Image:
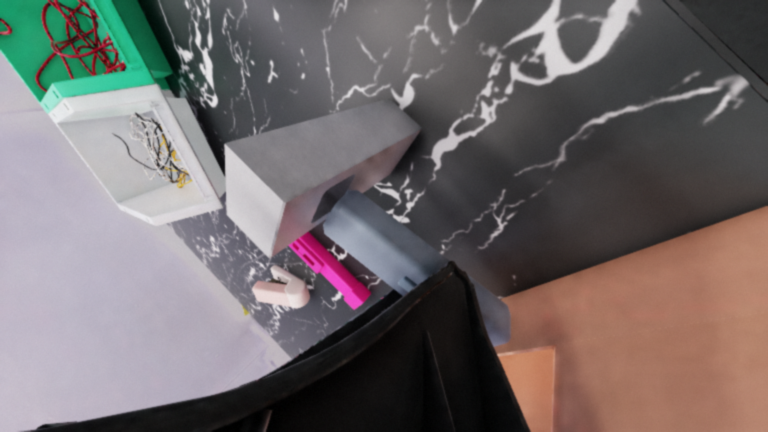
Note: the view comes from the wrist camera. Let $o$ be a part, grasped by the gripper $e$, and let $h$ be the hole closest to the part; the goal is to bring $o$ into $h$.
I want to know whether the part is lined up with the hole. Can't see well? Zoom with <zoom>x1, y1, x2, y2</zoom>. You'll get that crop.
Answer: <zoom>250, 130, 470, 350</zoom>
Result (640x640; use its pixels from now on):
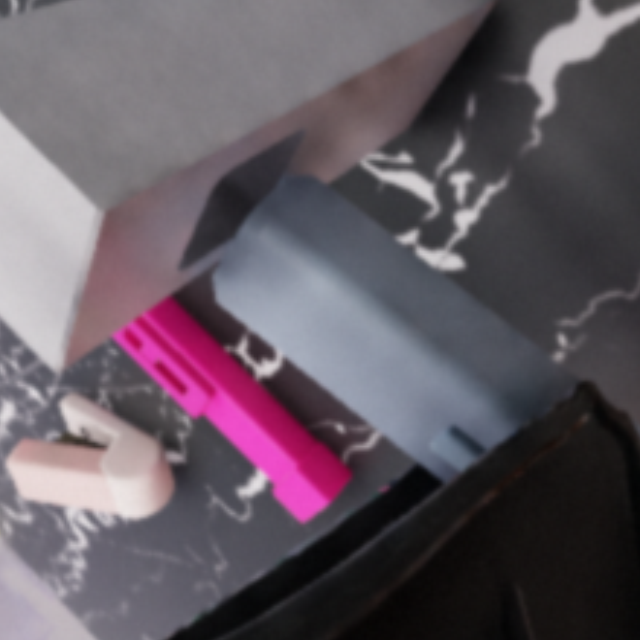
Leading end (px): (250, 226)
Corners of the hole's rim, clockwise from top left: (217, 177), (311, 122), (258, 220), (172, 278)
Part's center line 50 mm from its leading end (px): (499, 420)
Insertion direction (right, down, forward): [-0.72, -0.69, 0.07]
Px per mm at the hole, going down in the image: 7.0
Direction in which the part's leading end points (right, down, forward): [-0.79, -0.62, -0.04]
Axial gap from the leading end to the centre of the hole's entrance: 1 mm
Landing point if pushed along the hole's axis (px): (246, 221)
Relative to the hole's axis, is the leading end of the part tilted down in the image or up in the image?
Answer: Down
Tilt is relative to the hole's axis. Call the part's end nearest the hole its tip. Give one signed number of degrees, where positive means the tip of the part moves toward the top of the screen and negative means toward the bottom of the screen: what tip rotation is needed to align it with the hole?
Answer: 6
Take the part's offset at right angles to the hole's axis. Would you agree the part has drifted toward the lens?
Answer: No
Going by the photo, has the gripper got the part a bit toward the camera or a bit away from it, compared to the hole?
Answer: A bit away from the camera, 10 mm.
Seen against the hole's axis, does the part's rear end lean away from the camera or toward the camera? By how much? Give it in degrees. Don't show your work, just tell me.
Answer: Away, 6°
